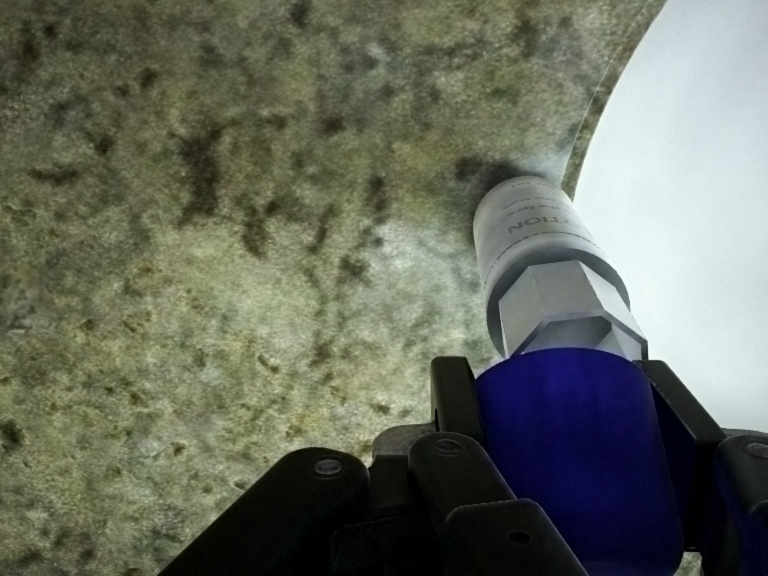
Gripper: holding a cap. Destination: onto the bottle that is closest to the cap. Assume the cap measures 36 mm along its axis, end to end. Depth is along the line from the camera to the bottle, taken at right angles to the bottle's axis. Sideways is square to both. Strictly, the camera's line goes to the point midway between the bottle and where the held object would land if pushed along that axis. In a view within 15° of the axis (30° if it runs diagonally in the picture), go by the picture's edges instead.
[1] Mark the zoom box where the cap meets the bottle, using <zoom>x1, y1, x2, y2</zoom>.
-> <zoom>330, 166, 740, 576</zoom>
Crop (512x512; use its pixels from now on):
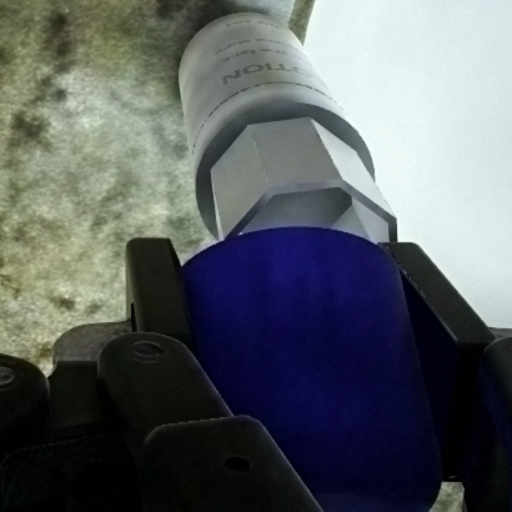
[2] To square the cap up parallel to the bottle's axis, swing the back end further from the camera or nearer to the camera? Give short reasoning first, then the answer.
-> If it were straight, the cap would be seen about 29° from end-on
It's seen about 58° from end-on
Its back end leans 58 - 29 = 29° further from the camera, so its leading end points nearer to the camera
Answer: Nearer
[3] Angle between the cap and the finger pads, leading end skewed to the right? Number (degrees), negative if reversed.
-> 1
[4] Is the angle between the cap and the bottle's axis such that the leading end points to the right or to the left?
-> Right
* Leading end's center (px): (282, 294)
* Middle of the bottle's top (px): (312, 261)
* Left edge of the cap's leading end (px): (171, 313)
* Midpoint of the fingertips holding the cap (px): (265, 292)
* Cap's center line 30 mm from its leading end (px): (308, 480)
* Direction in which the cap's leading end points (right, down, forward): [0.02, -0.76, 0.65]
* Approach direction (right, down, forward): [0.06, -0.34, 0.94]
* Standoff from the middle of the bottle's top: 11.8 mm
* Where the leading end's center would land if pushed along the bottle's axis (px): (271, 261)
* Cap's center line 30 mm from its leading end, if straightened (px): (315, 404)
